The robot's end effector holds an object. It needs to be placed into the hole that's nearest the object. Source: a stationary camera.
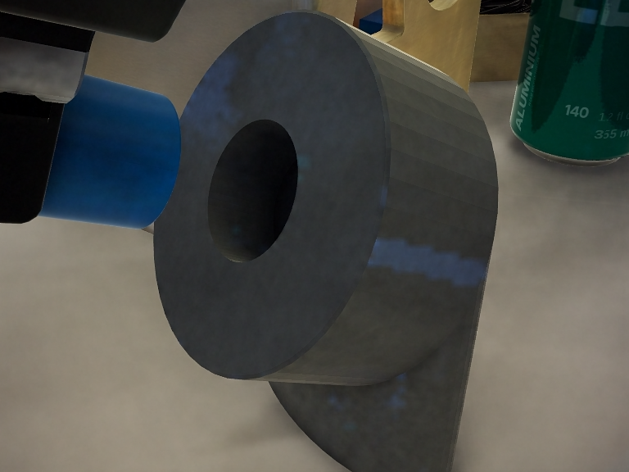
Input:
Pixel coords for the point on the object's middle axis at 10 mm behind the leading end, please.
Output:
(103, 153)
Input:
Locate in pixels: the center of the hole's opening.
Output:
(249, 190)
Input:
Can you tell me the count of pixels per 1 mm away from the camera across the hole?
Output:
2.4
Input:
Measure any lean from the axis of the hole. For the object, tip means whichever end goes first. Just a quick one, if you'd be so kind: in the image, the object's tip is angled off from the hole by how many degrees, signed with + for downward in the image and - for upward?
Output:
-4°
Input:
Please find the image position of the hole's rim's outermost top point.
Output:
(268, 119)
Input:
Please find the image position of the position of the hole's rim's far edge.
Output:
(211, 180)
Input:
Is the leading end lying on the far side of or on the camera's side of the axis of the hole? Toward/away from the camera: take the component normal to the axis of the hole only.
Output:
camera's side
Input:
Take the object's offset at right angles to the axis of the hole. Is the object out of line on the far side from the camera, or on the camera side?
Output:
On the camera side, 1 mm.
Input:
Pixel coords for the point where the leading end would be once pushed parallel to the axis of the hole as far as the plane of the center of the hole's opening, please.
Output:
(253, 190)
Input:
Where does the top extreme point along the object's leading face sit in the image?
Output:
(160, 94)
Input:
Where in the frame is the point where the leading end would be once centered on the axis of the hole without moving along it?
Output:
(144, 162)
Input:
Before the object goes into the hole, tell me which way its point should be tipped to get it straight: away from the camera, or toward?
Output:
Away
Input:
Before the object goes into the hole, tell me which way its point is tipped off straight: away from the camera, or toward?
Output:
Toward
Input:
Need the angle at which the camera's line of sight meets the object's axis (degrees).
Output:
64
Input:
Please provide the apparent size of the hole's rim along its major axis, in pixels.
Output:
146
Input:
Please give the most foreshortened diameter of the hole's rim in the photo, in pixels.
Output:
85
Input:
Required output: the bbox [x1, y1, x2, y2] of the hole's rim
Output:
[207, 119, 297, 262]
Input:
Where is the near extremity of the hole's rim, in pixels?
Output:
(293, 202)
